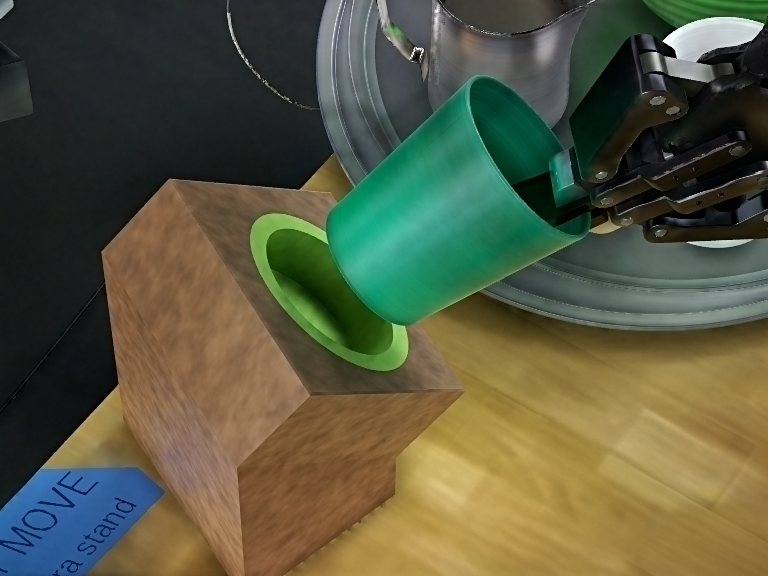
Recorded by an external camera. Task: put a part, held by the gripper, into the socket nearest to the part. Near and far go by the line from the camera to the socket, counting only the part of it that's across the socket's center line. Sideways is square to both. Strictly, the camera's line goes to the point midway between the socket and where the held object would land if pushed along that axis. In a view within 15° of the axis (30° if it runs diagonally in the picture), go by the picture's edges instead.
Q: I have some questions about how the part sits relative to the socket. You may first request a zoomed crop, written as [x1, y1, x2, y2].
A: [150, 30, 620, 500]
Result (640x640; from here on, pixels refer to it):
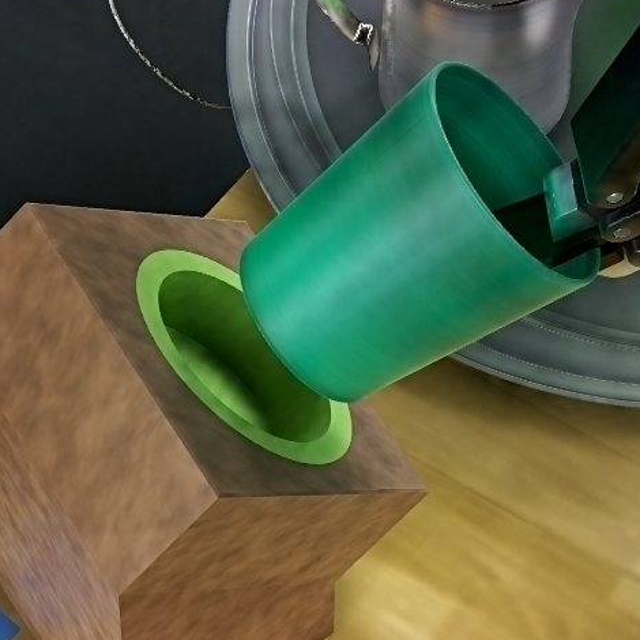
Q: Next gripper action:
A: Tilt the part's tail end 9 deg left, pivoting on its leading end. Move the part 4.8 mm left and 3.0 mm away from the camera. Then push it straight in.
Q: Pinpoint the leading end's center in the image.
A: [300, 324]
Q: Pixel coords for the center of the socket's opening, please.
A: [245, 355]
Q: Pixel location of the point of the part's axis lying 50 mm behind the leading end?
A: [429, 232]
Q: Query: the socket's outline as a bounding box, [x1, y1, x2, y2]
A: [158, 270, 331, 442]
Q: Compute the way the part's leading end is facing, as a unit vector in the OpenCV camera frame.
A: [-0.75, 0.52, 0.41]
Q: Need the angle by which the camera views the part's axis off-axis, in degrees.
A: 66 deg
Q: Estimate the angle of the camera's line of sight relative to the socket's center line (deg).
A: 64 deg
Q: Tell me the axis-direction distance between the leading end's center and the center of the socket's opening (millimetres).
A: 21.2 mm
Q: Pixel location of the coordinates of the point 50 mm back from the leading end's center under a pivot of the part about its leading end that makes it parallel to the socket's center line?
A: [411, 212]
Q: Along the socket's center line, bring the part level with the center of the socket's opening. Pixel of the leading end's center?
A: [254, 370]
